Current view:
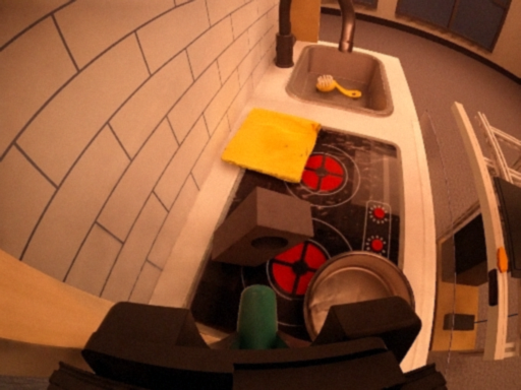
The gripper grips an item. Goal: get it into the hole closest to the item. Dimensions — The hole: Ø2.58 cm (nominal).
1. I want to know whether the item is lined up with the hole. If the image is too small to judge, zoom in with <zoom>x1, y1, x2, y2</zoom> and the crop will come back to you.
<zoom>150, 200, 340, 390</zoom>
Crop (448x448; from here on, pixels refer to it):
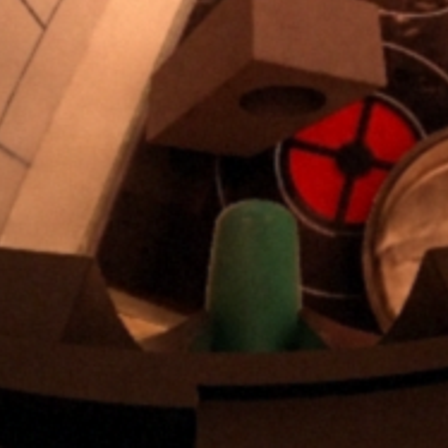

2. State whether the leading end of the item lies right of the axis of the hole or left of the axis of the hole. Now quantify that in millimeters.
left, 8.1 mm

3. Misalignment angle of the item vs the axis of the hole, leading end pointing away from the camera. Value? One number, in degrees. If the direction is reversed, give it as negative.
1
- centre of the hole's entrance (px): (283, 102)
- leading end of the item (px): (256, 201)
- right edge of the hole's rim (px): (327, 101)
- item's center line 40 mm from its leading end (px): (256, 341)
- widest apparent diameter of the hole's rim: 88 px
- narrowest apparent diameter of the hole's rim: 31 px
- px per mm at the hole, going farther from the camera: 1.2
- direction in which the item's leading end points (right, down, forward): [0.00, -0.83, 0.55]
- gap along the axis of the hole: 28.3 mm
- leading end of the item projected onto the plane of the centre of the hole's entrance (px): (255, 108)
